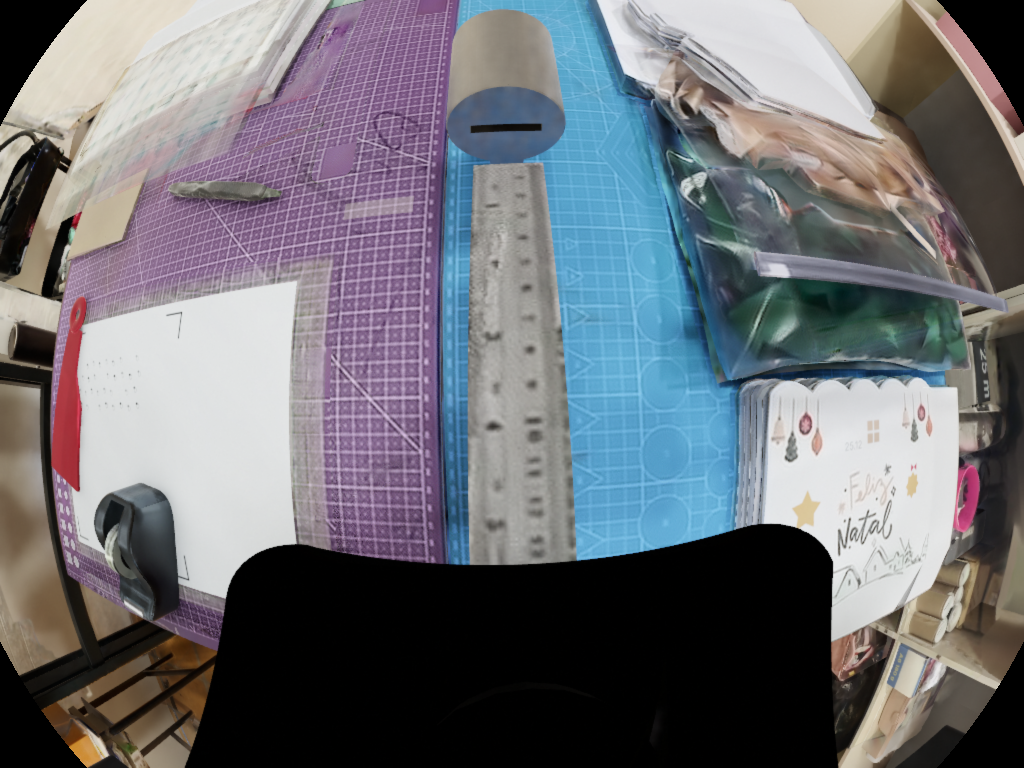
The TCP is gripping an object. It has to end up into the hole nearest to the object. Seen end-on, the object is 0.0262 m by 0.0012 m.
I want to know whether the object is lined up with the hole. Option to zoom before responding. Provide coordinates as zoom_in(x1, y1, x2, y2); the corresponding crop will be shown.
zoom_in(350, 70, 690, 410)
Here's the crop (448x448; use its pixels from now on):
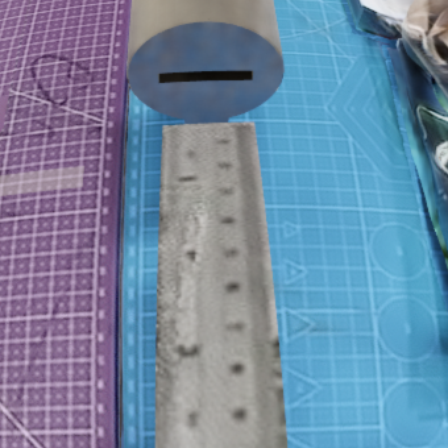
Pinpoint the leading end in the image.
[208, 124]
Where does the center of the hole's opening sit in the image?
[205, 76]
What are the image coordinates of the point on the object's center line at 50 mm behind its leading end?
[214, 260]
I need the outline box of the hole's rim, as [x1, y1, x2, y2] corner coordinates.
[157, 70, 253, 83]
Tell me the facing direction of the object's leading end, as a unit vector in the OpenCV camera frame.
[-0.03, -0.95, 0.32]
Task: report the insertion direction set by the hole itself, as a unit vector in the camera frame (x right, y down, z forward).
[-0.04, -0.99, 0.10]
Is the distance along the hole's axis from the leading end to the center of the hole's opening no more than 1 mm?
no
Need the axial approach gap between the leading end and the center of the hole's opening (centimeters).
2.38 cm
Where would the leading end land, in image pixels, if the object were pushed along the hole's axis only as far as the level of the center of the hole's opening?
[206, 67]
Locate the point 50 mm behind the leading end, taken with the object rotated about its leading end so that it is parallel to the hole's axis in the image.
[215, 282]
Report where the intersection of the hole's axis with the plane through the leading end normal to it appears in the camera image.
[208, 132]
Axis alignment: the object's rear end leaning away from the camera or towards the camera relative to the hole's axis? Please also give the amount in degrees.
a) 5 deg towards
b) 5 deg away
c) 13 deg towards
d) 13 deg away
c
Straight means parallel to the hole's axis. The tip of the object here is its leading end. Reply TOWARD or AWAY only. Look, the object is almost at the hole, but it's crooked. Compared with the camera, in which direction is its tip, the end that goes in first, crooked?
AWAY
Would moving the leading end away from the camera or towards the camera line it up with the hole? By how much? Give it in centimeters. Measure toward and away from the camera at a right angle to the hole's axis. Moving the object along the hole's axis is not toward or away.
away, 0.41 cm
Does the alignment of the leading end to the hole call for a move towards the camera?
no
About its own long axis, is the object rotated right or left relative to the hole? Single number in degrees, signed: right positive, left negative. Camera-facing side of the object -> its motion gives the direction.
-1
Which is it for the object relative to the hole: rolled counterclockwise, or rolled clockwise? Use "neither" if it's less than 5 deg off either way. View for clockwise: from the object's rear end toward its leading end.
neither
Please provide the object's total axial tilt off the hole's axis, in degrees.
13 deg
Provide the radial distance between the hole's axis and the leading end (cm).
0.41 cm
